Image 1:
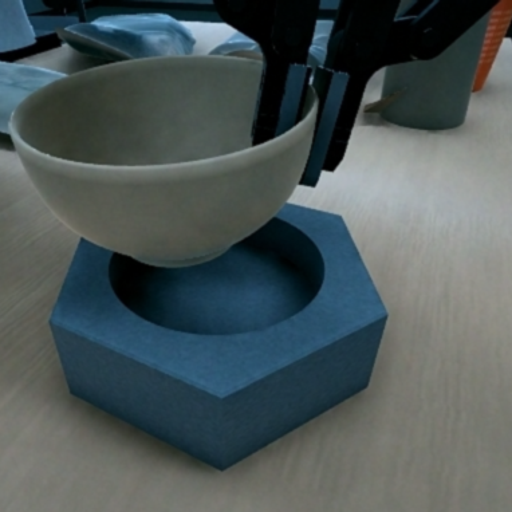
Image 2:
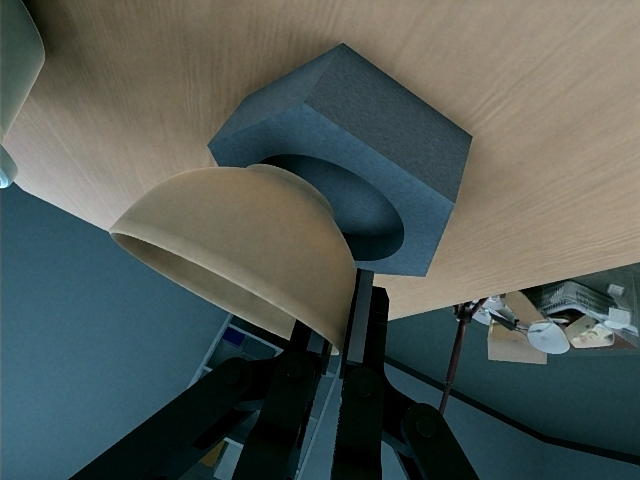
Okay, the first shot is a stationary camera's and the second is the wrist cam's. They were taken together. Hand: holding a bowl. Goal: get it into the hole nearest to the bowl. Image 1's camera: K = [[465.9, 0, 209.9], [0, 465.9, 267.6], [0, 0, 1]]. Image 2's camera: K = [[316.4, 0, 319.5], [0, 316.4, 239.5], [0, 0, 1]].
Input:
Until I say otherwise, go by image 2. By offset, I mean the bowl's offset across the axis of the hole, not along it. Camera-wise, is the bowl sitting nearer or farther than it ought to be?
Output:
nearer

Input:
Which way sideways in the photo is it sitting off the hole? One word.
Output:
left

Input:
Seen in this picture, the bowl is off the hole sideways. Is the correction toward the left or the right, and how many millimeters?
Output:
Toward the right, 18.9 mm

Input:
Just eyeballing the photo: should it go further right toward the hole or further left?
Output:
It should go further right.

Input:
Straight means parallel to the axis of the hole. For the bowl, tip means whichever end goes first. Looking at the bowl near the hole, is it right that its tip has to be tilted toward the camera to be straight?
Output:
No

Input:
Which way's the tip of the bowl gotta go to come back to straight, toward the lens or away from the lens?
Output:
Away
